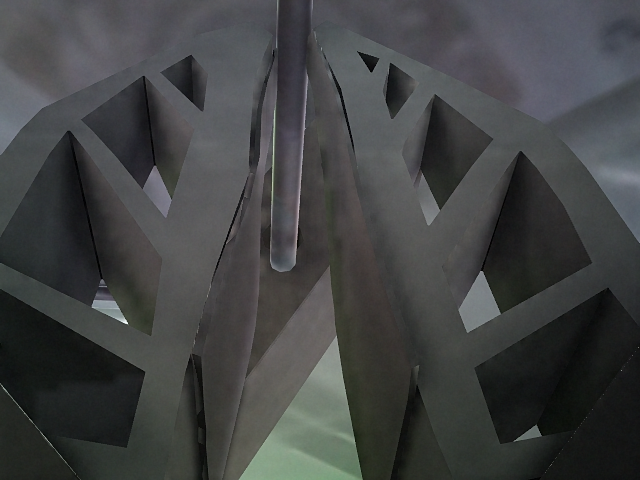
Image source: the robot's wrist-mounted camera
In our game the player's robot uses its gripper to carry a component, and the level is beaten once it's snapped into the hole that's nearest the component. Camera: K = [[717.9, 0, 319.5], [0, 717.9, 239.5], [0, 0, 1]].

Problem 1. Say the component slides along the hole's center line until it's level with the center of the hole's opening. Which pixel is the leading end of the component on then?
[282, 266]
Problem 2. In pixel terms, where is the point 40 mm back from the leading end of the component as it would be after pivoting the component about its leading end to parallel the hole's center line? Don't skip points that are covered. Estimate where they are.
[290, 99]
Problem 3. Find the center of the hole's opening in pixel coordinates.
[282, 237]
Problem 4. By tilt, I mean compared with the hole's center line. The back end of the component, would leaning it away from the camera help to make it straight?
No
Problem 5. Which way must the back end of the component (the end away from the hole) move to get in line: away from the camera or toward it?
Toward it
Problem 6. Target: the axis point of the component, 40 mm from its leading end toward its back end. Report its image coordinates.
[291, 79]
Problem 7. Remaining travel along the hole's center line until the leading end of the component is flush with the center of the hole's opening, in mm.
1 mm
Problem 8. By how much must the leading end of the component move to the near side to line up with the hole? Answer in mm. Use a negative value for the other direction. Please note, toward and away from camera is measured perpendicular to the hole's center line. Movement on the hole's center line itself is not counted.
-7
